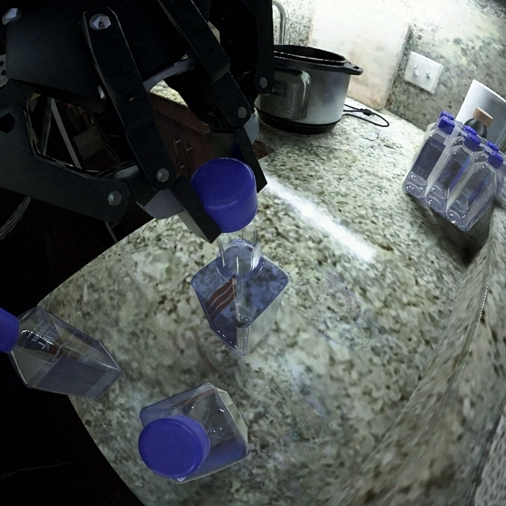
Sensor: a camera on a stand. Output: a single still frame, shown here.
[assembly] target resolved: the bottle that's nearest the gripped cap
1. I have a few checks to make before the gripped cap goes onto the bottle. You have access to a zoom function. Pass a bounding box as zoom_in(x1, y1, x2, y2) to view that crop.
zoom_in(160, 130, 320, 290)
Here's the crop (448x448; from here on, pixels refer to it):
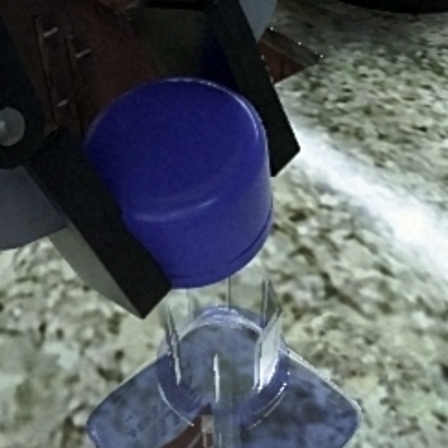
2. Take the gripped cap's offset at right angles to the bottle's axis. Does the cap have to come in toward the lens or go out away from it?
in
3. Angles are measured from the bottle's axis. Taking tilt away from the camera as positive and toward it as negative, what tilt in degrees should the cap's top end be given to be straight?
+11°
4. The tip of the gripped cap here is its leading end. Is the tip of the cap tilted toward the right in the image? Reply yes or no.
yes
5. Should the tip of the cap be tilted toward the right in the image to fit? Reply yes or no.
no
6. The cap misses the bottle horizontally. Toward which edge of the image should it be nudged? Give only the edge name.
right
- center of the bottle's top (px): x=221, y=305
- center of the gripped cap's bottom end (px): x=188, y=213
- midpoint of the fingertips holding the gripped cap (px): x=195, y=221
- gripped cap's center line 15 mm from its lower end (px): x=175, y=165
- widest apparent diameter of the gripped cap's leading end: 169 px
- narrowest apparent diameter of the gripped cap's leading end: 139 px
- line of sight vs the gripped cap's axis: 34 degrees
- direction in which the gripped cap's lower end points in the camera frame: [0.06, 0.38, 0.92]
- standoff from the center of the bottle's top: 26.0 mm
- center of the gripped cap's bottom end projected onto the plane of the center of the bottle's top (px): x=194, y=298
